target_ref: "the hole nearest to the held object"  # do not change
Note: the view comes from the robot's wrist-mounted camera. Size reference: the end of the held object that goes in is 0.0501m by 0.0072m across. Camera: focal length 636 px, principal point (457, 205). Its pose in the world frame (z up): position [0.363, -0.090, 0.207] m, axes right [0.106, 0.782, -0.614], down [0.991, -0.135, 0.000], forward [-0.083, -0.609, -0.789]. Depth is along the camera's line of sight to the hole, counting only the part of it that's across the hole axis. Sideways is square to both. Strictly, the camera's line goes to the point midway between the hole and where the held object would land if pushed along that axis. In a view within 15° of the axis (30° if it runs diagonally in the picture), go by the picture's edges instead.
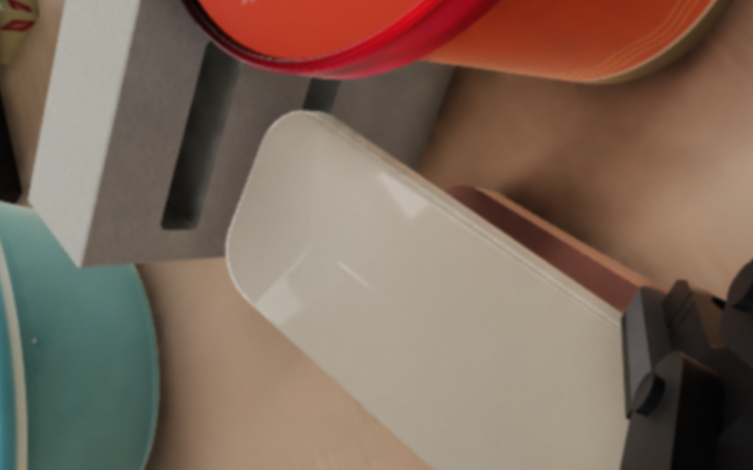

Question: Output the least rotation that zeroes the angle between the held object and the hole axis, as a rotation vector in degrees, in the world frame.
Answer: [8, -6, 5]
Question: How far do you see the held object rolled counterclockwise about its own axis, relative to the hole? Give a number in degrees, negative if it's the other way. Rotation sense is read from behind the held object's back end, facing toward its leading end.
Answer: -1
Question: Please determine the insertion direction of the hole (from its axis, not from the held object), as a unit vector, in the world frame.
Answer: [-0.57, -0.82, 0.00]
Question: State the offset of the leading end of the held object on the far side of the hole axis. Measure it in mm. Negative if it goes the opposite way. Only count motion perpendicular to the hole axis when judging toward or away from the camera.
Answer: +0.5
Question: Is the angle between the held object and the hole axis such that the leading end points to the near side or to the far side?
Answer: near side
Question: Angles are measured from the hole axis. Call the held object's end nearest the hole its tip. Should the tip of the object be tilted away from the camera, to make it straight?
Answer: Yes
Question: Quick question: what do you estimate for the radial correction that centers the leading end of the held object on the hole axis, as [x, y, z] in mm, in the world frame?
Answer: [-0.4, 0.3, 0.3]
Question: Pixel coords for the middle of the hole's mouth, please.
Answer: (202, 140)
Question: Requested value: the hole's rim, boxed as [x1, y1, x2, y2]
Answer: [158, 37, 247, 230]
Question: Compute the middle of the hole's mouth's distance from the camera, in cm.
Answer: 18.2 cm
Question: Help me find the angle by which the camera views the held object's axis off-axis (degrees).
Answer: 53
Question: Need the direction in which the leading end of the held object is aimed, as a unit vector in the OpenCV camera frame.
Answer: [-0.77, -0.52, 0.37]
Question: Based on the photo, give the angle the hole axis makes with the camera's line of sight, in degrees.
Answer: 36
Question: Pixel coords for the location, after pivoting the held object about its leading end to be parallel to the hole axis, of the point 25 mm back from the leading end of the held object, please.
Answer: (313, 233)
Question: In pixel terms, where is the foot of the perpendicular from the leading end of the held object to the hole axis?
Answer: (253, 182)
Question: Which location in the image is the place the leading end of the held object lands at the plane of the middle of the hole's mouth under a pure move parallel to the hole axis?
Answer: (202, 142)
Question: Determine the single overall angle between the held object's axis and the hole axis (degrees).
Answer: 11
